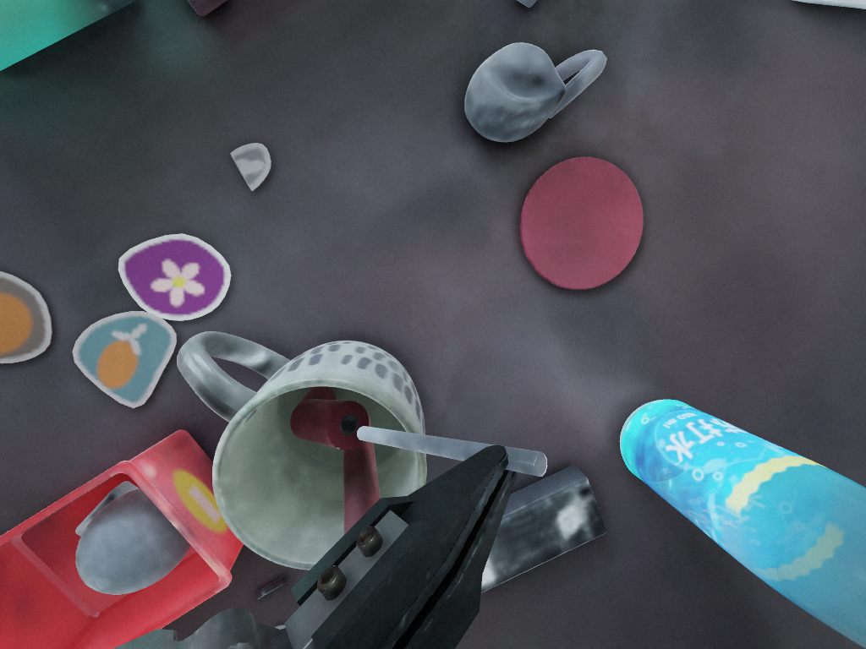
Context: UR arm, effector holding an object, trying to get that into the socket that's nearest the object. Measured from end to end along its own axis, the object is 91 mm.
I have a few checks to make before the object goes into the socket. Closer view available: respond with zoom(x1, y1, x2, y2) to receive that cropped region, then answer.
zoom(290, 360, 410, 480)
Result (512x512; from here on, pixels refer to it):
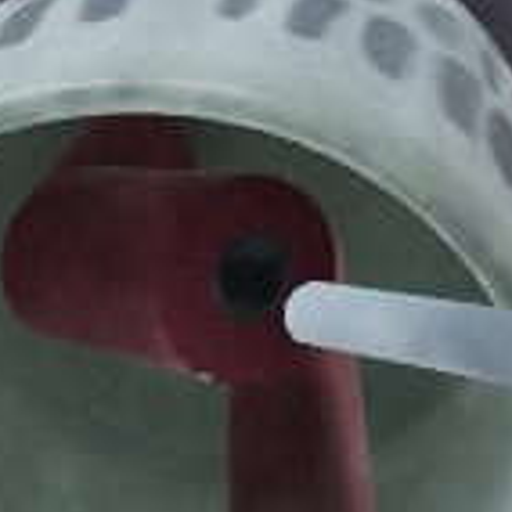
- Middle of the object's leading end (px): (307, 311)
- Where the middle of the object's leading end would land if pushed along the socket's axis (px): (227, 298)
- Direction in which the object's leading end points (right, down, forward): [-0.68, 0.13, 0.72]
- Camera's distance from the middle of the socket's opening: 18.4 cm
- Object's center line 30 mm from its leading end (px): (479, 341)
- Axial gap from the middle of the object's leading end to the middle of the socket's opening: 16.8 mm
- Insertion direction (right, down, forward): [-0.70, 0.13, 0.70]
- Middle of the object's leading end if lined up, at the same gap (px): (332, 288)
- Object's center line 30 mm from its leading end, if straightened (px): (485, 340)
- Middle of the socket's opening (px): (252, 276)
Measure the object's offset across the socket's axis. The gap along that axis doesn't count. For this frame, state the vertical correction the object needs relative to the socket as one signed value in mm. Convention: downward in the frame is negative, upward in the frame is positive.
+2.8 mm
